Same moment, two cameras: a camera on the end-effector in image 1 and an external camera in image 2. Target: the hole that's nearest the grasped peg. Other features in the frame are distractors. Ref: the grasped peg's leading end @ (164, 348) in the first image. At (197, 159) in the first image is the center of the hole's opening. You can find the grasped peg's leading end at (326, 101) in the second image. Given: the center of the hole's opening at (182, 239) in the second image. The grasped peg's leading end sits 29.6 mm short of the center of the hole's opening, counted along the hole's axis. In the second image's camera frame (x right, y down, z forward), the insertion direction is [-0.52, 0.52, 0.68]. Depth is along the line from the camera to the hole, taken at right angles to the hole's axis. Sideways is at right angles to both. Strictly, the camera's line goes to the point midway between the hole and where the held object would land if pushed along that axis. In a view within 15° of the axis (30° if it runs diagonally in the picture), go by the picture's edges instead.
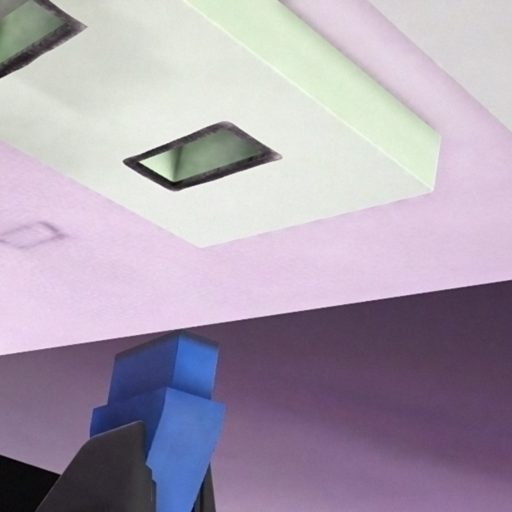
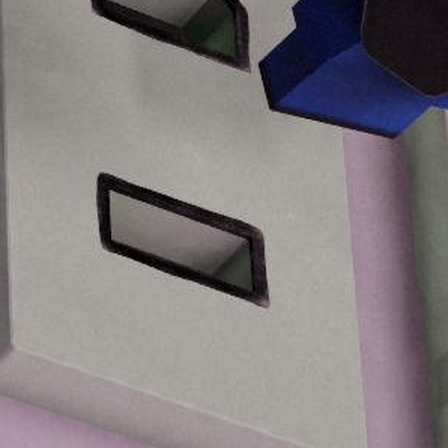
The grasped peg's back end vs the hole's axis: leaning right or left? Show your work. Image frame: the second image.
Leading end at (326, 101)
10 mm back along its center line: (379, 53)
If it were straight, that would be at (375, 51)
The difference has a component of 4.0 px right
At about 8.93 px/mm, that's 4.0 / 8.93 = 0.4 mm
Its back end leans asin(0.4 / 10) = 2° that way, so its leading end points left
Final answer: right

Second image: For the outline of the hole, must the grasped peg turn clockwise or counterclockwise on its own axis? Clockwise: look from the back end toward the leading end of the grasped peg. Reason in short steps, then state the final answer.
Across its leading end, its midline runs from (320, 77) to (332, 124)
Matched to the hole, that would run from (324, 79) to (328, 123)
So it's rolled about 11° counterclockwise
Final answer: clockwise

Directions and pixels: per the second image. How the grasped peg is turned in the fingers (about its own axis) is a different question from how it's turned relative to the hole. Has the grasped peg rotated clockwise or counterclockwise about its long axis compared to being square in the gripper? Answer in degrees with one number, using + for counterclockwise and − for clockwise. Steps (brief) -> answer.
Across its leading end, its midline runs from (320, 77) to (332, 124)
Square in the fingers, that would run from (325, 79) to (327, 123)
So it's rolled about 14° counterclockwise
Final answer: 14
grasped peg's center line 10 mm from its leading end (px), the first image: (154, 415)
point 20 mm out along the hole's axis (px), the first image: (173, 285)
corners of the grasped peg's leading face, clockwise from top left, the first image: (115, 354), (180, 328), (219, 342), (151, 365)
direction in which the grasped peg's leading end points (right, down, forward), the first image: [0.16, -0.96, 0.22]
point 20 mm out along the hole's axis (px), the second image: (276, 144)
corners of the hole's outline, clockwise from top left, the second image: (108, 184), (252, 236), (256, 293), (110, 242)
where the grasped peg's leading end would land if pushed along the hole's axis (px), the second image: (186, 242)
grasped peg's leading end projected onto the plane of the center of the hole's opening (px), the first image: (201, 160)

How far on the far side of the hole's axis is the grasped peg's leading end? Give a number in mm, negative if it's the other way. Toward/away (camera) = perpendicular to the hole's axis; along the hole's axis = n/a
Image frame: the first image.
-0.2
